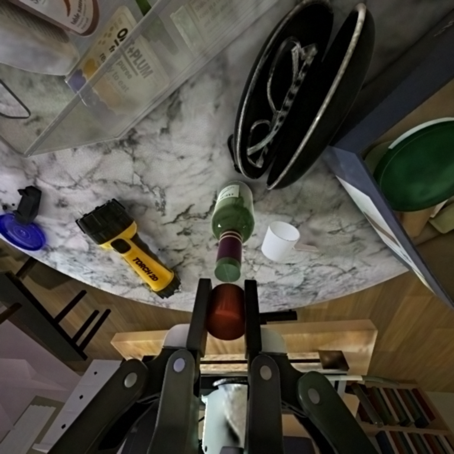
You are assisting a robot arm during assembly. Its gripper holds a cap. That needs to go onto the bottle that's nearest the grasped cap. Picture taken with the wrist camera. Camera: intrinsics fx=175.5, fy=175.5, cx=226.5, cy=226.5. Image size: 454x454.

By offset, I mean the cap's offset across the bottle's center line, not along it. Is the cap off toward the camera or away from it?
toward
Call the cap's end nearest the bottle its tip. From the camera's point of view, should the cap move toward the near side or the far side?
Toward the far side.
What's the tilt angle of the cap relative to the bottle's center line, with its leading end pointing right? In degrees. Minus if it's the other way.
-1
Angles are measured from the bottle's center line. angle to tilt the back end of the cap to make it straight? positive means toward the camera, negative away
-8°
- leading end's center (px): [228, 297]
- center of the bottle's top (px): [227, 273]
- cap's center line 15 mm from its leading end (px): [226, 316]
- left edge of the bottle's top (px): [214, 272]
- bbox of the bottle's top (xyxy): [214, 263, 240, 282]
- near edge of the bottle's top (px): [228, 263]
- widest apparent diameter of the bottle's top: 26 px
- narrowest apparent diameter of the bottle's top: 19 px
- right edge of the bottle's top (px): [240, 275]
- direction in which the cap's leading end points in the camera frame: [0.06, -0.38, 0.92]
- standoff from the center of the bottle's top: 22.6 mm
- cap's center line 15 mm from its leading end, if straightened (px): [226, 318]
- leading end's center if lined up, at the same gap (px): [224, 298]
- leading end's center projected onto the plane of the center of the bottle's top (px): [230, 272]
